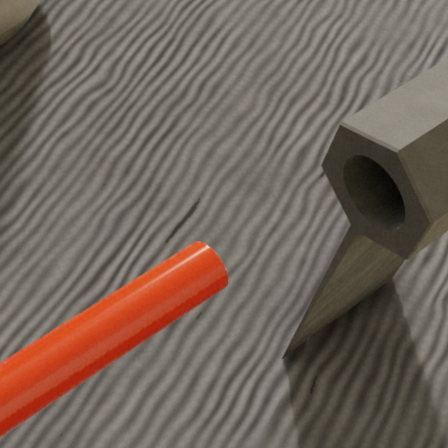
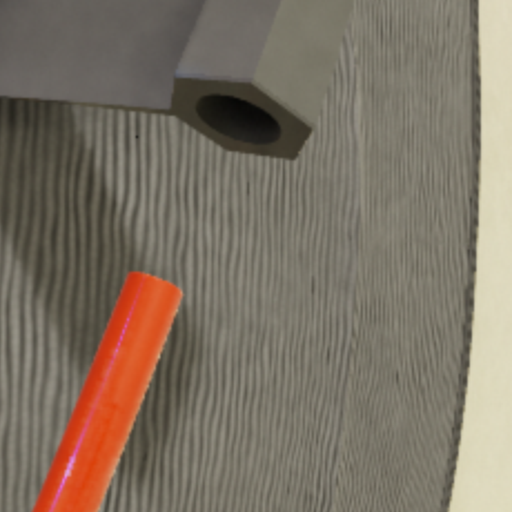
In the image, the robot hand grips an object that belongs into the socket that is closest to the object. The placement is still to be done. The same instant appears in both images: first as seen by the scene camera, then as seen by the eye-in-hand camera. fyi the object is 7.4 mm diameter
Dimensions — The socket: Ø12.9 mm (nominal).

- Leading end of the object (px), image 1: (210, 264)
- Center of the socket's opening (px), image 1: (373, 193)
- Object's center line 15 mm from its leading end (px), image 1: (117, 324)
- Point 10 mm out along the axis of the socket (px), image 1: (324, 226)
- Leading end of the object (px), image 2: (155, 283)
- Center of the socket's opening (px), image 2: (237, 120)
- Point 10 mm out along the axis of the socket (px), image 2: (214, 182)
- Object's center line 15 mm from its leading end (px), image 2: (111, 395)
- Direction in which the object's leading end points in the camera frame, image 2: [0.37, -0.90, 0.25]
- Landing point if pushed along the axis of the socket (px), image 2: (226, 103)
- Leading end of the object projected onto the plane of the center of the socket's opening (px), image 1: (354, 172)

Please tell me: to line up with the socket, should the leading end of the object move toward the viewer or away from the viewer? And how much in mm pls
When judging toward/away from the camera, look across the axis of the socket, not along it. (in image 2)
Away, 3.8 mm

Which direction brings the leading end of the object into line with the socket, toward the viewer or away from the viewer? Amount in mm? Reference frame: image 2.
Away, 3.8 mm

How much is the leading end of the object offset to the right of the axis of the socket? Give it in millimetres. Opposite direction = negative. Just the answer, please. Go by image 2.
-2.3

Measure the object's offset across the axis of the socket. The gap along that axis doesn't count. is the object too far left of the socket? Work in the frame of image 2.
yes

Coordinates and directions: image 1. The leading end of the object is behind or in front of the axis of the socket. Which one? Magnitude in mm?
Behind, 1.3 mm
